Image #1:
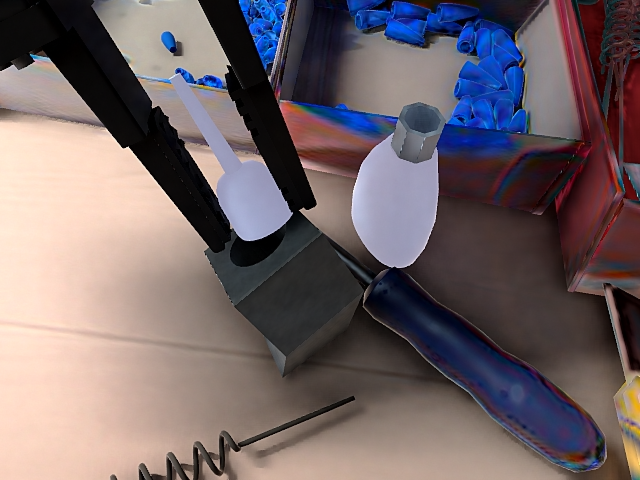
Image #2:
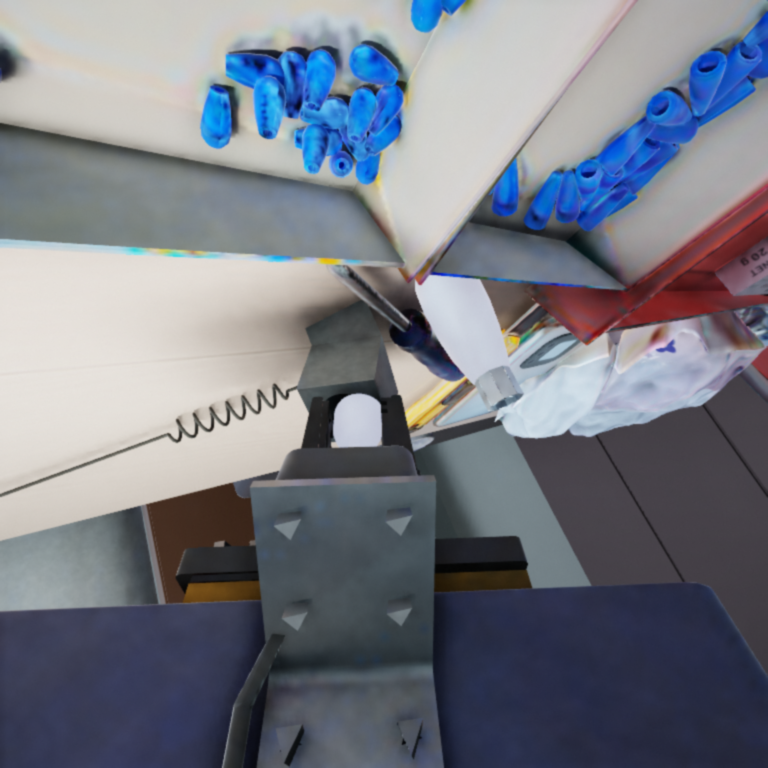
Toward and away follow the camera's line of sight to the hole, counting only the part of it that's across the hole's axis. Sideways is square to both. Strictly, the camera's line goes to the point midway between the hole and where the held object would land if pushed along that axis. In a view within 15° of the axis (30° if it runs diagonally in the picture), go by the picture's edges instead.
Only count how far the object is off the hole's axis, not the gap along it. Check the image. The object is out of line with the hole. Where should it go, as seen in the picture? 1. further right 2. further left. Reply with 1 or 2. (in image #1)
2

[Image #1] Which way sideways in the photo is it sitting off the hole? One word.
right

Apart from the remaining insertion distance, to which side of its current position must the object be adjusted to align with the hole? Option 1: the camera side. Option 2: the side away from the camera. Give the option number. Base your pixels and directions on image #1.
1

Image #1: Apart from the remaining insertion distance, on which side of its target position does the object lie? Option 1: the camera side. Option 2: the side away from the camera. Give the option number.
2

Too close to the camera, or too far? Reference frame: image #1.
Too far.

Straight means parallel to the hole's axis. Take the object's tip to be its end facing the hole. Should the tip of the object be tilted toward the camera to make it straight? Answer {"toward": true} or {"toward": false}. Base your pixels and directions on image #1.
{"toward": false}

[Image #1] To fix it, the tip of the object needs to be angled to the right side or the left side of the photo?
It needs to be angled to the right side.

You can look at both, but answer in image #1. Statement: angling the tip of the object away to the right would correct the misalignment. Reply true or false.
true
